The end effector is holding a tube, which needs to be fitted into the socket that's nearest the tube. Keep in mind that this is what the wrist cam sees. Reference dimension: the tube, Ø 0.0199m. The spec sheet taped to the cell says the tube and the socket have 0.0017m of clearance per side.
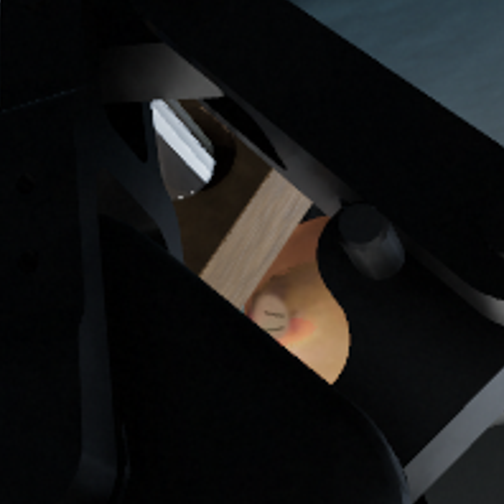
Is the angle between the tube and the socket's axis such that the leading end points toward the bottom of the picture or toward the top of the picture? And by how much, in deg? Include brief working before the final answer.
Leading end at (176, 162)
10 mm back along its center line: (163, 148)
If it were straight, that would be at (167, 152)
The difference has a component of 4.7 px toward the top of the picture
At about 3.97 px/mm, that's 4.7 / 3.97 = 1.2 mm
Its rear end leans asin(1.2 / 10) = 7° that way, so its leading end points toward the bottom of the picture
Answer: 7° down

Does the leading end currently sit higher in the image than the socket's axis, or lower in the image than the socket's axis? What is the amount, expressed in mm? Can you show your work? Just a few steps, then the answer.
Leading end at (176, 162), socket at (192, 149)
Gap along the axis ≈ 14.2 mm
Pushed straight in, it lands at (188, 176)
Its miss has a component of 27.0 px toward the bottom of the picture
Scale that way ≈ 3.68 px/mm
Offset = 27.0 / 3.68 = 7.3 mm
Answer: 7.3 mm lower

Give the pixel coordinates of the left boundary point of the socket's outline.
(149, 153)

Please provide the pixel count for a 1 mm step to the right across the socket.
3.7

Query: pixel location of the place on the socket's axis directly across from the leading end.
(180, 134)
